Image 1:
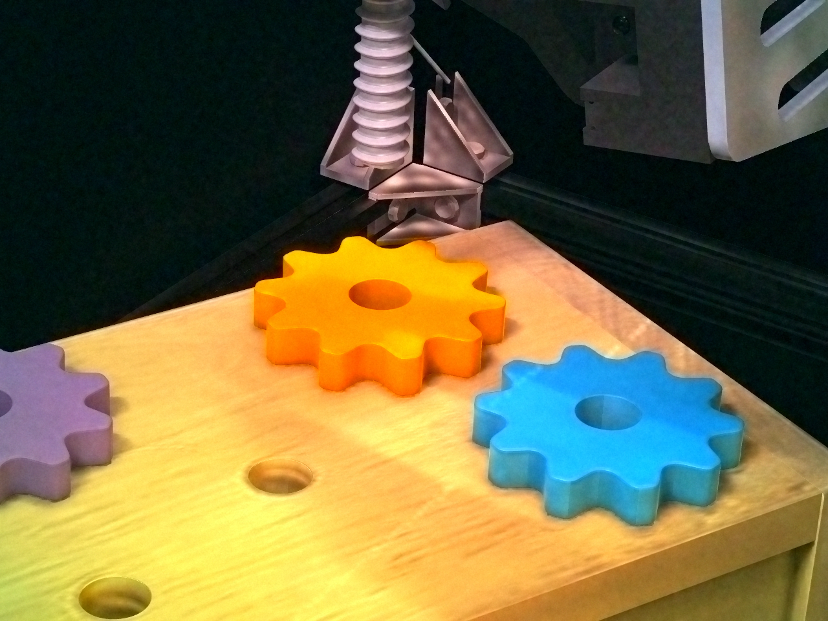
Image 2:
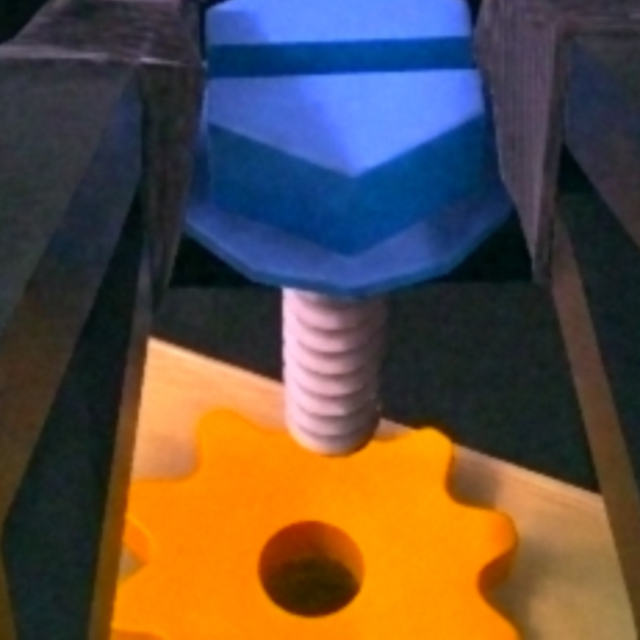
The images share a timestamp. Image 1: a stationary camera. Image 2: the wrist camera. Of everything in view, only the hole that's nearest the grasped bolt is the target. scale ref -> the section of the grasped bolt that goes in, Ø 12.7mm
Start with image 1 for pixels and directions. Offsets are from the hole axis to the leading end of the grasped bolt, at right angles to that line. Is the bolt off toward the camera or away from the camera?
away from the camera
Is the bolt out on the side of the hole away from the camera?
Yes
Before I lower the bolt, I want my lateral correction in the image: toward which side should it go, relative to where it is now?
The right.
